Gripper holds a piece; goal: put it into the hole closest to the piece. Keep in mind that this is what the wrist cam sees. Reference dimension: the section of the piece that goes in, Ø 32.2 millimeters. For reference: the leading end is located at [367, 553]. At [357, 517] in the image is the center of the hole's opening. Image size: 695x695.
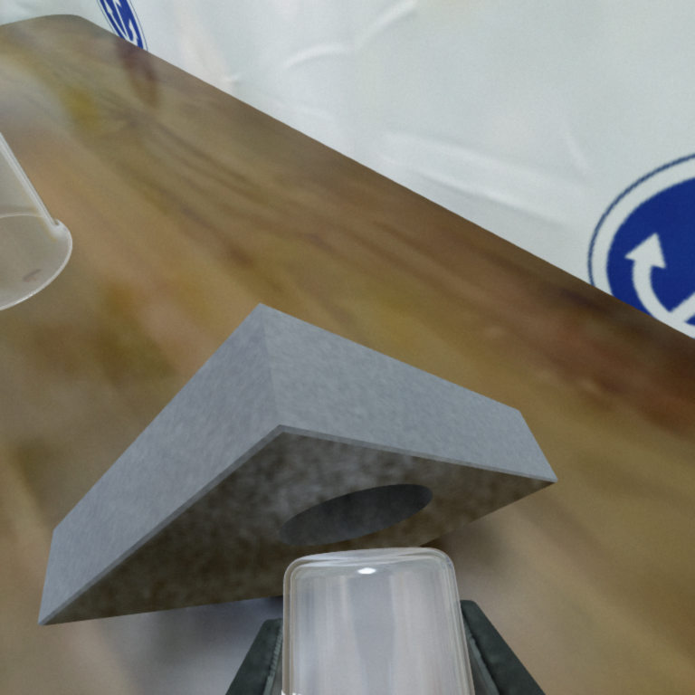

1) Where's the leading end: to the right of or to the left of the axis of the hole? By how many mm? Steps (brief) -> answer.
Leading end at [367, 553], hole at [357, 517]
Gap along the axis ≈ 7.8 mm
Pushed straight in, it lands at [357, 513]
Its miss has a component of 1.2 px to the right
Scale that way ≈ 4.8 px/mm
Offset = 1.2 / 4.8 = 0.2 mm
Final answer: 0.2 mm right
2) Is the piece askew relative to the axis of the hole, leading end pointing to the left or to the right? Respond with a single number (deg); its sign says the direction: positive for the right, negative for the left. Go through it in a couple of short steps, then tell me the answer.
Leading end at [367, 553]
10 mm back along its center line: [371, 614]
If it were straight, that would be at [382, 612]
The difference has a component of 10.4 px to the left
At about 5.51 px/mm, that's 10.4 / 5.51 = 1.9 mm
Its back end leans asin(1.9 / 10) = 11° that way, so its leading end points to the right
Final answer: +11
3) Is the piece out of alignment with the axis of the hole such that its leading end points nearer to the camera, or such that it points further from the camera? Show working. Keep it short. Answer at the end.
If it were straight, the piece would be seen about 80° from end-on
It's seen about 86° from end-on
Its back end leans 86 - 80 = 6° further from the camera, so its leading end points nearer to the camera
Final answer: nearer
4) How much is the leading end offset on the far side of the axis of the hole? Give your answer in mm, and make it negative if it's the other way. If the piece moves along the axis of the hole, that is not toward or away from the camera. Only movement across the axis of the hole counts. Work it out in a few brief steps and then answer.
Leading end at [367, 553], hole at [357, 517]
Gap along the axis ≈ 7.8 mm
Pushed straight in, it lands at [357, 513]
Its miss has a component of 3.8 px nearer to the camera
Scale that way ≈ 1.33 px/mm
Offset = 3.8 / 1.33 = 2.9 mm
Final answer: -2.9
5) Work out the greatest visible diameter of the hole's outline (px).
161
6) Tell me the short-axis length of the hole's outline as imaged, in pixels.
44
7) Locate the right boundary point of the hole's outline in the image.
[432, 496]
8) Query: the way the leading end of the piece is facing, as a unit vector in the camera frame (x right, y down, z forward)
[-0.06, -0.87, 0.50]
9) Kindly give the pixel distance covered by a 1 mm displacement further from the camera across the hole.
1.3
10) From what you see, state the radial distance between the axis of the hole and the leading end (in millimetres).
2.9
